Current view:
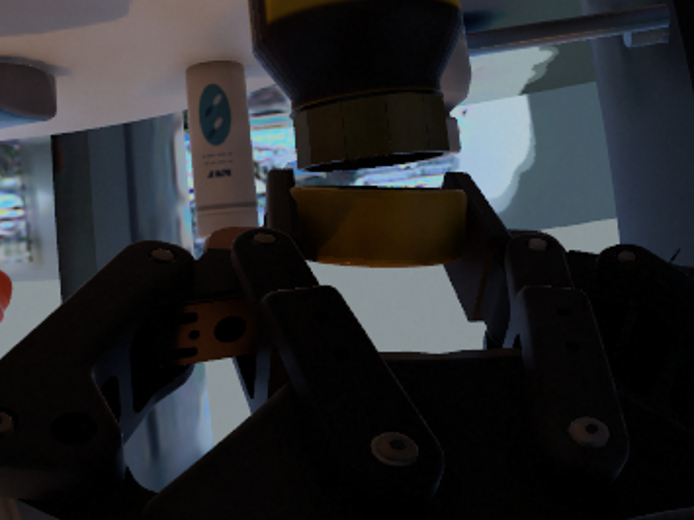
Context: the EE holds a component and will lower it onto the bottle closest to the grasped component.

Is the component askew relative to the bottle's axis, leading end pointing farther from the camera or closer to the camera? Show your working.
If it were straight, the component would be seen about 88° from end-on
It's seen about 91° from end-on
Its rear end leans 91 - 88 = 3° farther from the camera, so its leading end points closer to the camera
Answer: Closer

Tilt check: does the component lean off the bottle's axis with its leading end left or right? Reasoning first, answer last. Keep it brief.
Leading end at x=377, y=187
10 mm back along its center line: x=375, y=229
If it were straight, that would be at x=382, y=229
The difference has a component of 6.6 px left
At about 4.28 px/mm, that's 6.6 / 4.28 = 1.5 mm
Its rear end leans asin(1.5 / 10) = 9° that way, so its leading end points right
Answer: Right
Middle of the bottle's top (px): x=374, y=163
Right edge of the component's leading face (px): x=466, y=189
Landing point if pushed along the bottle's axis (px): x=374, y=163
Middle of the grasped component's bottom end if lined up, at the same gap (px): x=377, y=186
